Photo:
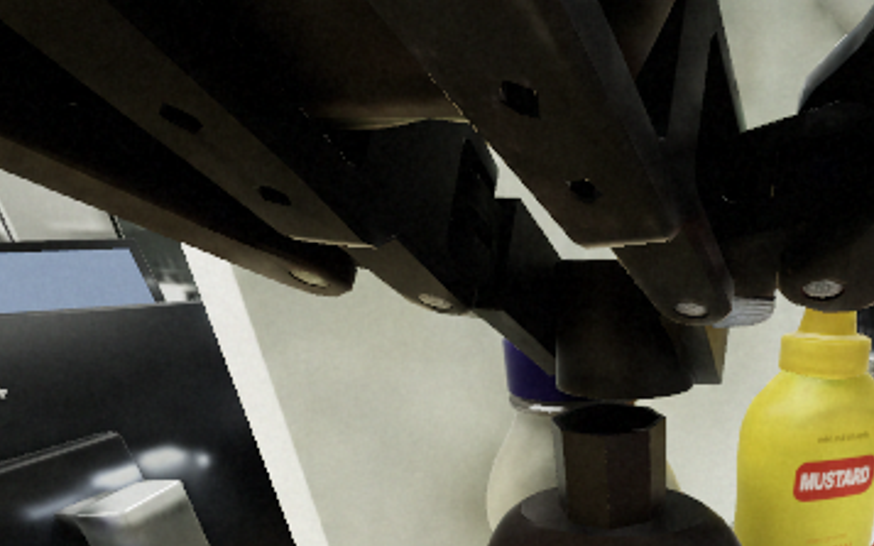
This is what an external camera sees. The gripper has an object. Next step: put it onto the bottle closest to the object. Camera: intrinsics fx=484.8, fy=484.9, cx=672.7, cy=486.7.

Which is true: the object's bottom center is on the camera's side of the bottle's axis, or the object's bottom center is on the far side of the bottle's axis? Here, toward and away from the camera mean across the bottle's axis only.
Far side

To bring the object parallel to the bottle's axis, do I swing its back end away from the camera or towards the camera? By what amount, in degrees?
Towards, 1°

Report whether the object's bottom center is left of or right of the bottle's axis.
Right

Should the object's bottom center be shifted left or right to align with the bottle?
Left

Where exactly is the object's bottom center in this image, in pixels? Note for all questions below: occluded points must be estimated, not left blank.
x=626, y=384

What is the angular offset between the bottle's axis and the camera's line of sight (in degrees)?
74°

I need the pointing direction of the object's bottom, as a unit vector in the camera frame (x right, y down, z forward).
[-0.02, 0.91, 0.40]

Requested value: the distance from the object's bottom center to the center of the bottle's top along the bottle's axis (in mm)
6.6 mm

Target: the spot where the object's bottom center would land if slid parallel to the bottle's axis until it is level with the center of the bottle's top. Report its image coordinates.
x=626, y=411
